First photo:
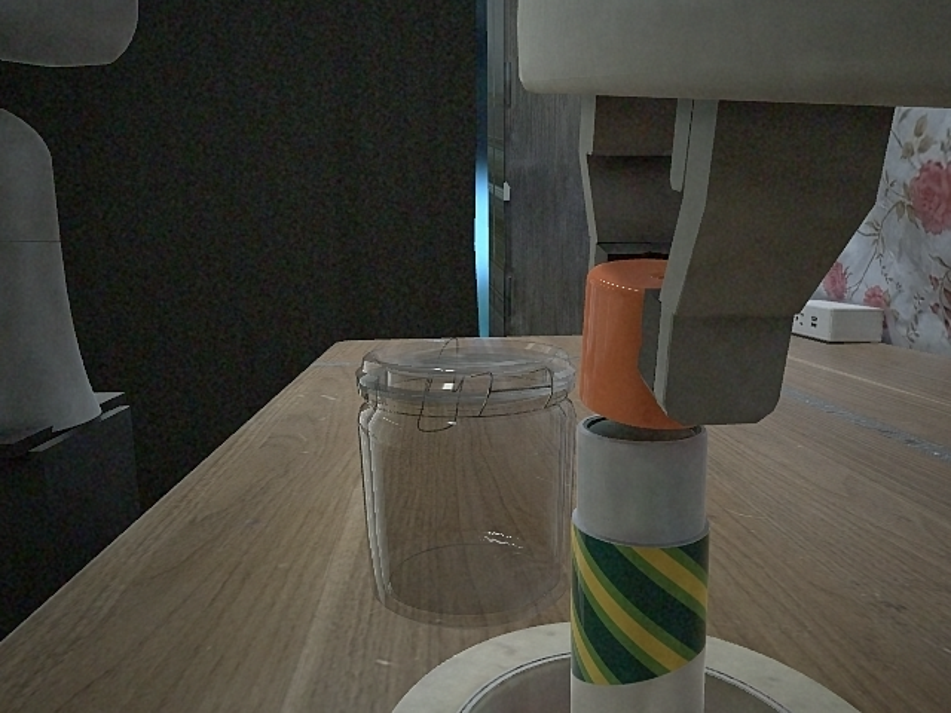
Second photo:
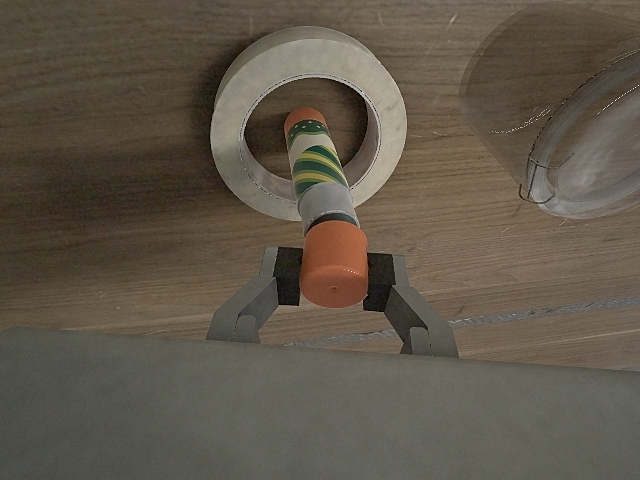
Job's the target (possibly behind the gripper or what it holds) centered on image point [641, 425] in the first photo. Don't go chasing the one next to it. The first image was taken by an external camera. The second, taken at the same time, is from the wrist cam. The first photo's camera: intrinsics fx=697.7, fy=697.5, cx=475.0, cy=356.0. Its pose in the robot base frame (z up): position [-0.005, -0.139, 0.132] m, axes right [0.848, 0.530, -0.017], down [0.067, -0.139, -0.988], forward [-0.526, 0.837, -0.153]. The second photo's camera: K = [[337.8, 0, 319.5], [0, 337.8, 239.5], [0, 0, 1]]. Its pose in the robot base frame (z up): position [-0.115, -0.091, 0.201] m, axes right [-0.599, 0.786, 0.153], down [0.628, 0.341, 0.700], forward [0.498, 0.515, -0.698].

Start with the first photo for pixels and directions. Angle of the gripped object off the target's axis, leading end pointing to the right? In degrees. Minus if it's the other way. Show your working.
Leading end at (648, 398)
20 mm back along its center line: (659, 297)
If it were straight, that would be at (650, 293)
The difference has a component of 8.1 px to the right
At about 5.59 px/mm, that's 8.1 / 5.59 = 1.4 mm
Its tail end leans asin(1.4 / 20) = 4° that way, so its leading end points to the left
Answer: -4
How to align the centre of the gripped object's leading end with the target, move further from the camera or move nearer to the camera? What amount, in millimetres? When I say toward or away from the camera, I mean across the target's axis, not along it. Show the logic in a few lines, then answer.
The first photo: leading end at (648, 398), target at (641, 425)
The second photo: leading end at (335, 243), target at (332, 232)
Let g be the gap along the axis, d the offset away from the first photo's camera, and s the offset to the right in the first photo
s ≈ 1.3 mm
In the first photo it looks 5.3 mm out along the axis: 0.97 g + 0.25 d = 5.3
In the second photo it looks 0.2 mm across the axis (right is positive): 0.86 d - 0.51 s = 0.2
Solving: g = 5.2 mm, d = 1.0 mm
Answer: Nearer, 1.0 mm
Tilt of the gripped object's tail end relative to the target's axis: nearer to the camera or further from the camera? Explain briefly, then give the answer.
If it were straight, the gripped object would be seen about 78° from end-on
It's seen about 67° from end-on
Its tail end leans 78 - 67 = 11° nearer to the camera, so its leading end points further from the camera
Answer: Nearer
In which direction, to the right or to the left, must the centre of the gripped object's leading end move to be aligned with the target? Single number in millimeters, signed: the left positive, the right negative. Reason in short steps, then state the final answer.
Leading end at (648, 398), target at (641, 425)
Gap along the axis ≈ 5.2 mm
Pushed straight on, it lands at (648, 424)
Its miss has a component of 6.8 px to the right
Scale that way ≈ 5.35 px/mm
Offset = 6.8 / 5.35 = 1.3 mm
Answer: 1.3
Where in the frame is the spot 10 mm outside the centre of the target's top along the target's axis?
(642, 374)
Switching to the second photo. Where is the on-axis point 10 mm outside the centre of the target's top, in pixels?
(336, 249)
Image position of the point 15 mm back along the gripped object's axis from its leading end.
(334, 270)
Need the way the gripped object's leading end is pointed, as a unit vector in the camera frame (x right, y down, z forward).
[0.06, -0.71, 0.70]
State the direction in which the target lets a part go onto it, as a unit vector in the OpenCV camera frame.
[-0.15, -0.70, 0.70]
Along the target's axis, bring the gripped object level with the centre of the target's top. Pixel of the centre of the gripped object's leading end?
(333, 235)
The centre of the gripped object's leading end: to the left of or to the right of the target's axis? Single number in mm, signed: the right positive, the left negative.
0.2
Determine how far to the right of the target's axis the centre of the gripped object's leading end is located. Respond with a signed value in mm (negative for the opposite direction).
0.2
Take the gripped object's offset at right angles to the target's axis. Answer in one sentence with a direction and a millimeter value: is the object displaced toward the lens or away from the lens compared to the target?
It is displaced 1.6 mm away from the lens.
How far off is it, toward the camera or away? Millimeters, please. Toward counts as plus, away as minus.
-1.6 mm
